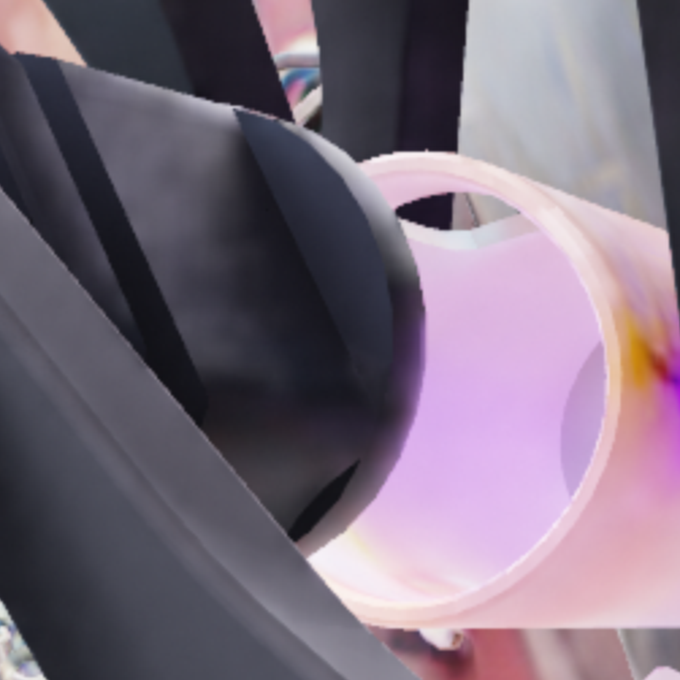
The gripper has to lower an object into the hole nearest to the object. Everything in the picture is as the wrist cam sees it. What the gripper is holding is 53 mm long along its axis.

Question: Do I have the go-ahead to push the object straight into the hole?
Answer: Not yet. Swing the object's rear end 2.4° up in the image, pivoting on its leading end. Shift the object 1.6 mm closer to the camera. Then push it straight in.
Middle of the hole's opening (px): (397, 386)
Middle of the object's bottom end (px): (220, 345)
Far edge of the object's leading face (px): (36, 312)
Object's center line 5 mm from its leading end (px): (174, 340)
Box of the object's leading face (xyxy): [33, 115, 433, 580]
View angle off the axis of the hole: 28.4°
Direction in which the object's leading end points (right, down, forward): [0.60, 0.07, 0.79]
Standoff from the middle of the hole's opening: 19.1 mm
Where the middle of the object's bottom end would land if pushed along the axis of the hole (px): (377, 375)
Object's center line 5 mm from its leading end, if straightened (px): (173, 336)
